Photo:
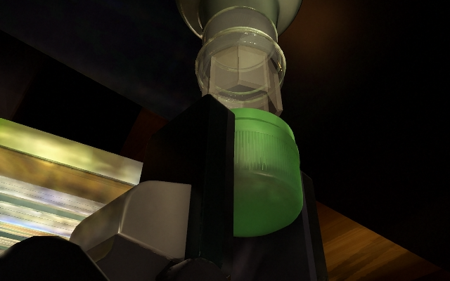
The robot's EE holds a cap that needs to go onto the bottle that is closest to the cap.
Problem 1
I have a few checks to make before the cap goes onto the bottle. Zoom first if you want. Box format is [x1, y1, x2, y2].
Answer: [150, 40, 360, 250]
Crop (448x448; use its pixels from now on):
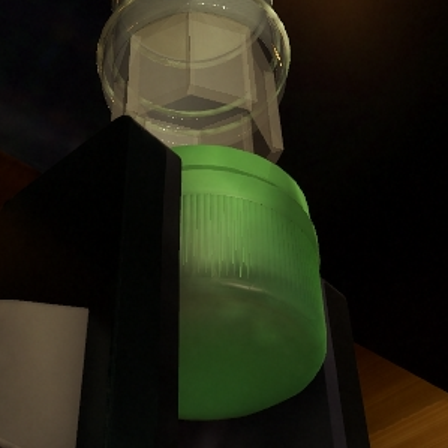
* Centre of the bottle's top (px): (195, 154)
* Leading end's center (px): (199, 223)
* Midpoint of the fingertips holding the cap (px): (177, 246)
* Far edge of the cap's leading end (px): (200, 290)
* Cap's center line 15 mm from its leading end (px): (200, 332)
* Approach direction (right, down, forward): [0.01, -0.72, 0.69]
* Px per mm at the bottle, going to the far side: 6.3
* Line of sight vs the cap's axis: 48°
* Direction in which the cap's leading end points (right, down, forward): [0.02, -0.74, 0.68]
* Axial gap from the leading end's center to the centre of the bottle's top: 8 mm
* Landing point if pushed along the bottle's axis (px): (197, 172)
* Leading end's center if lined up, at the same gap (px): (196, 205)
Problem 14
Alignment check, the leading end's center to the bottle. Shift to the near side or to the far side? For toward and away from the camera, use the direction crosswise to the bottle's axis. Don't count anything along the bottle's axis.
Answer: Near side
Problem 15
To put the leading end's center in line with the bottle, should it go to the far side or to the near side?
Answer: Near side
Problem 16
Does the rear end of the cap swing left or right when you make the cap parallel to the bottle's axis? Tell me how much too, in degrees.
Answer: 0°
